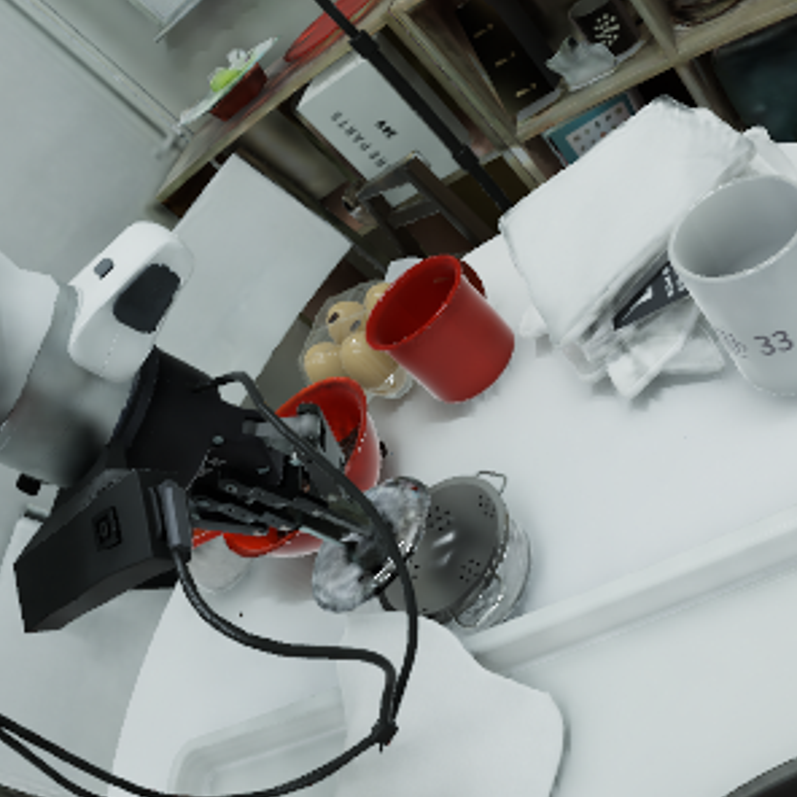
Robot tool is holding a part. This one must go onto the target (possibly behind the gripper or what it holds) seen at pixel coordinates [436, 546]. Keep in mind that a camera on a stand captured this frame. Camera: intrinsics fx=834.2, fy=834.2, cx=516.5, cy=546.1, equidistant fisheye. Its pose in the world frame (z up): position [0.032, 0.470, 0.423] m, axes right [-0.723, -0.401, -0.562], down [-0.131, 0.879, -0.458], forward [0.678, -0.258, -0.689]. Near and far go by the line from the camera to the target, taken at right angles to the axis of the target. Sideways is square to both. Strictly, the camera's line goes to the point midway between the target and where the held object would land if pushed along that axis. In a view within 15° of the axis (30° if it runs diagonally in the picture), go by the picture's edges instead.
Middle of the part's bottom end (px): [369, 543]
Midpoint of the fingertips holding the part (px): [358, 524]
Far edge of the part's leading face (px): [339, 521]
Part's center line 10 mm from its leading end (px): [357, 534]
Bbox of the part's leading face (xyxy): [313, 477, 430, 613]
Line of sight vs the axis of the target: 51 degrees
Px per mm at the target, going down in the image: 1.7
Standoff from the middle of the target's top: 26.4 mm
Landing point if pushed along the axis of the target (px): [397, 563]
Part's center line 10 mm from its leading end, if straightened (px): [357, 535]
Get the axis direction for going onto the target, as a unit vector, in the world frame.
[0.00, 0.00, -1.00]
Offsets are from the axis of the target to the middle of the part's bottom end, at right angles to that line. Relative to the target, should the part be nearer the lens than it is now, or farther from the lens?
Nearer
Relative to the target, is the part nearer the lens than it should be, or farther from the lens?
Farther
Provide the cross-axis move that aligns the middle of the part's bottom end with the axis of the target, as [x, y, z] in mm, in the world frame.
[-26.7, -15.6, 0.0]
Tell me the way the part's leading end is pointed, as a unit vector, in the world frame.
[-0.08, 0.08, -0.99]
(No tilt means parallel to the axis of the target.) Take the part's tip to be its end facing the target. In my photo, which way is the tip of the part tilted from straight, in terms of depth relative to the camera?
Toward the camera
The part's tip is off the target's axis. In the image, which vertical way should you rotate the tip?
Up
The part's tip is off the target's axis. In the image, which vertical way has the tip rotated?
Down
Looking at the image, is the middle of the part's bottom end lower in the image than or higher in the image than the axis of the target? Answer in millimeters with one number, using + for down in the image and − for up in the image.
21.8
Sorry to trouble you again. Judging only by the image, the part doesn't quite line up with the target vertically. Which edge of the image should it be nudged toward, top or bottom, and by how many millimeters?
Top, 21.8 mm
